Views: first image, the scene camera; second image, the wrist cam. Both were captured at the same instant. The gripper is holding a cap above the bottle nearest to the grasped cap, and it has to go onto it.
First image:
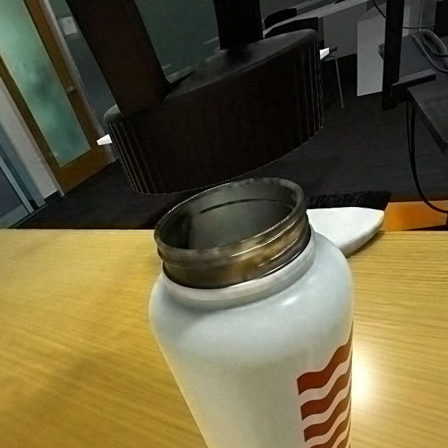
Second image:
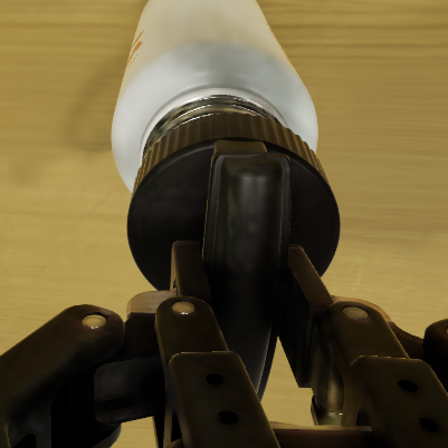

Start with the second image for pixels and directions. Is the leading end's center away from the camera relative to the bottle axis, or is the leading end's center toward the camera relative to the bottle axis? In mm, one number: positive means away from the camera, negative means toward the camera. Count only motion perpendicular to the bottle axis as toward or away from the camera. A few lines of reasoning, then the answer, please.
The second image: leading end at (228, 200), bottle at (218, 182)
The first image: leading end at (220, 150), bottle at (224, 210)
Let g be the gap along the axis, d the offset away from the second image's camera, and s the offset to the right in the second image
s ≈ 2.6 mm
In the second image it looks 7.0 mm out along the axis: 0.47 g + 0.88 d - 0.01 s = 7.0
In the first image it looks 19.6 mm out along the axis: 0.92 g - 0.35 d - 0.15 s = 19.6
Solving: g = 20.6 mm, d = -3.0 mm
Final answer: -3.0
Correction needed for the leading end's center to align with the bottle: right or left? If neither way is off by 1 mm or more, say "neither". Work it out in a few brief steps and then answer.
Leading end at (228, 200), bottle at (218, 182)
Gap along the axis ≈ 20.5 mm
Pushed straight on, it lands at (224, 174)
Its miss has a component of 6.7 px right
Scale that way ≈ 2.62 px/mm
Offset = 6.7 / 2.62 = 2.6 mm
Final answer: Left
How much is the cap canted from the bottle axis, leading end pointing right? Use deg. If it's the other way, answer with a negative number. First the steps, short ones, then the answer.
Leading end at (228, 200)
50 mm back along its center line: (236, 288)
If it were straight, that would be at (240, 288)
The difference has a component of 3.7 px left
At about 3.62 px/mm, that's 3.7 / 3.62 = 1.0 mm
Its back end leans asin(1.0 / 50) = 1° that way, so its leading end points right
Final answer: +1
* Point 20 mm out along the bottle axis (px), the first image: (211, 156)
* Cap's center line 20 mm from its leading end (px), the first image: (204, 84)
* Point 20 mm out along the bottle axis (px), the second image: (221, 208)
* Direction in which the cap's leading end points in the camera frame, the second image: [0.11, -0.45, 0.89]
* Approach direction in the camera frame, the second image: [0.09, -0.45, 0.89]
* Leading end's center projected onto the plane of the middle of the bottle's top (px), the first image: (232, 205)
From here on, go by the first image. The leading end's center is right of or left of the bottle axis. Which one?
Right
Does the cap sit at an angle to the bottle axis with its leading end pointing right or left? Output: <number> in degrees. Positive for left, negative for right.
-1
